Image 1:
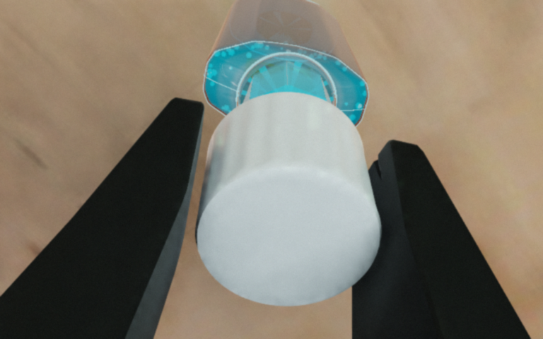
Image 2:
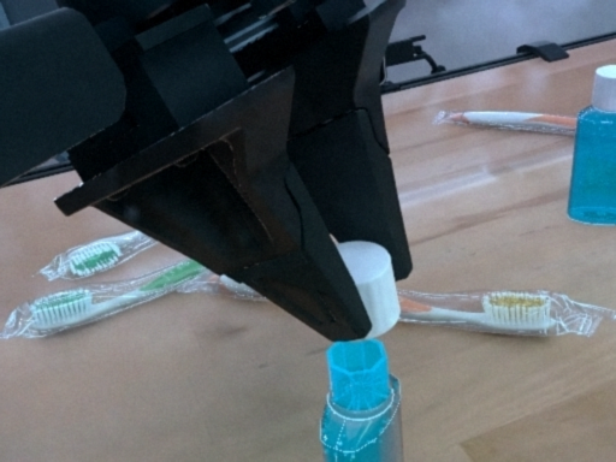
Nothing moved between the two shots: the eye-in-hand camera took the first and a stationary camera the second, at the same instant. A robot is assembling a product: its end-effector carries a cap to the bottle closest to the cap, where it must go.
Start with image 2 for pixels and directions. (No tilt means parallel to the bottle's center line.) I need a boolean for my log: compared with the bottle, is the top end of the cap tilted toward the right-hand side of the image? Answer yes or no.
no
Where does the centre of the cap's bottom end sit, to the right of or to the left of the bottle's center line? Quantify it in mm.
right, 2 mm
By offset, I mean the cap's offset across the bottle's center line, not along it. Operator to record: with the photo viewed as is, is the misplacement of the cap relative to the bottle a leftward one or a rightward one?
Rightward
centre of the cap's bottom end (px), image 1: (285, 162)
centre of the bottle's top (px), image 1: (287, 133)
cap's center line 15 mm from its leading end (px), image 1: (287, 227)
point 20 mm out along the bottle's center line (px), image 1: (289, 192)
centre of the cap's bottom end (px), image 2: (359, 315)
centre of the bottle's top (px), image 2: (356, 354)
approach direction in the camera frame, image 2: [0.10, 0.85, 0.51]
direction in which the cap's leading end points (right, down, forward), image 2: [0.19, 0.85, 0.49]
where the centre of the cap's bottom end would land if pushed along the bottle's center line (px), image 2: (362, 353)
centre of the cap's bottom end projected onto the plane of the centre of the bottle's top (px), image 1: (284, 125)
